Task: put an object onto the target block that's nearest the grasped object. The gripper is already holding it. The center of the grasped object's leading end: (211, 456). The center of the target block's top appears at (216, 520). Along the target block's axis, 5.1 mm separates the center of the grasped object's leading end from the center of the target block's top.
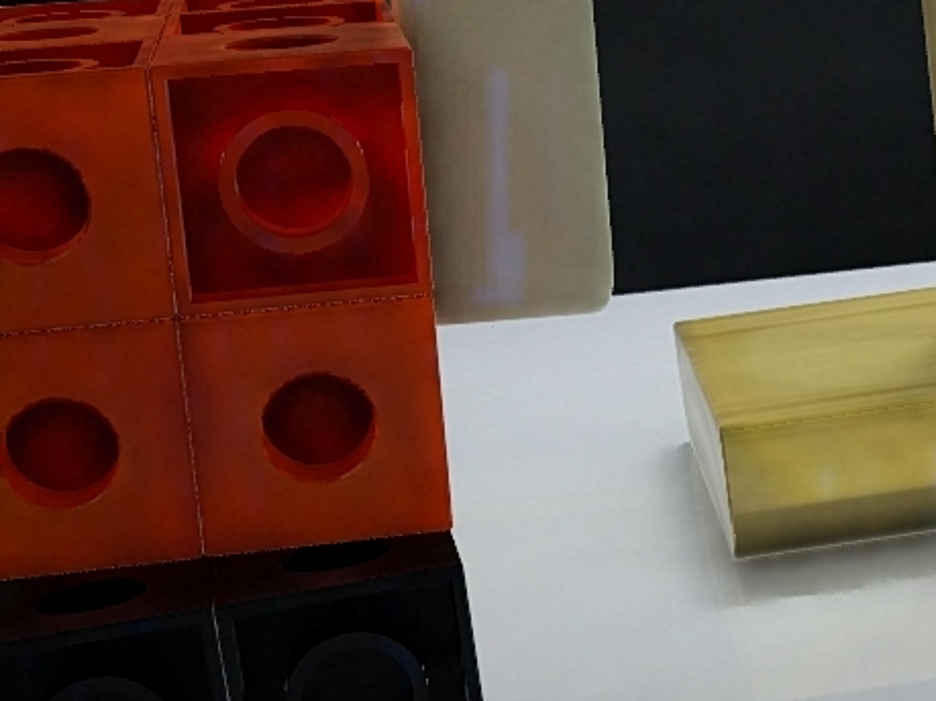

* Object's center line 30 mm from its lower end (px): (173, 122)
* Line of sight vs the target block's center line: 77 degrees
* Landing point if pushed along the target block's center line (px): (220, 511)
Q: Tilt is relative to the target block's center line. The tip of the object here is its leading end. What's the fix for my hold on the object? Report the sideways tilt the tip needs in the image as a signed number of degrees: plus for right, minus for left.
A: 3°
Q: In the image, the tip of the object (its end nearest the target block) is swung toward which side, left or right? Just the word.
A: left
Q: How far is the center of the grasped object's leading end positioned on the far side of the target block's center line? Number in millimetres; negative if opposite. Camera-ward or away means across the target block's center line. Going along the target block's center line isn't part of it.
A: +3.2
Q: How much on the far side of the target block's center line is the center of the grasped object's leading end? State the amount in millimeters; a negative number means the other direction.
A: +3.2
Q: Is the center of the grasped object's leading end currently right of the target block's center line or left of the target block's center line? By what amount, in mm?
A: Right, 0.5 mm
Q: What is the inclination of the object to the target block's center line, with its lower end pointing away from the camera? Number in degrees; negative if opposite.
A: +5
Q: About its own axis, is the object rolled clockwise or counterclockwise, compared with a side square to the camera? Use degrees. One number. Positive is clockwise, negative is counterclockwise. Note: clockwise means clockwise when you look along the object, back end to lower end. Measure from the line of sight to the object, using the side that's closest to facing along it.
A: +3
